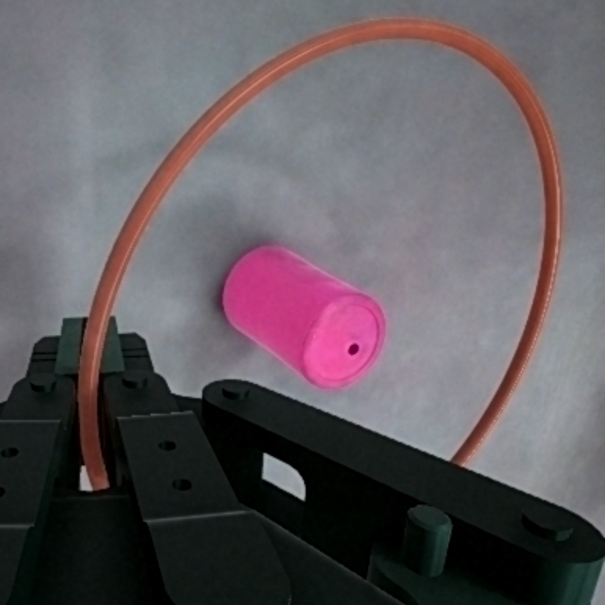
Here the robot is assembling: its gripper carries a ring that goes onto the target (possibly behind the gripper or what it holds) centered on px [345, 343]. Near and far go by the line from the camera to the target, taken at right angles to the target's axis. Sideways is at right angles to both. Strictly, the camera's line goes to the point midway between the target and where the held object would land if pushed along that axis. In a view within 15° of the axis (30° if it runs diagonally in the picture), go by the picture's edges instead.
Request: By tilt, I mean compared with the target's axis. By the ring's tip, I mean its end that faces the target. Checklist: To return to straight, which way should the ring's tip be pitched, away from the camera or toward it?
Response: The tip should be pitched 5° away from the camera.

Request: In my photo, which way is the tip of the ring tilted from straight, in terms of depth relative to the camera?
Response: Toward the camera

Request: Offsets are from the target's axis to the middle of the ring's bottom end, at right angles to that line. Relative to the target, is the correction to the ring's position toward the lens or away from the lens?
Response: Away from the lens

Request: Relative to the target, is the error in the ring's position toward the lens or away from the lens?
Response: Toward the lens
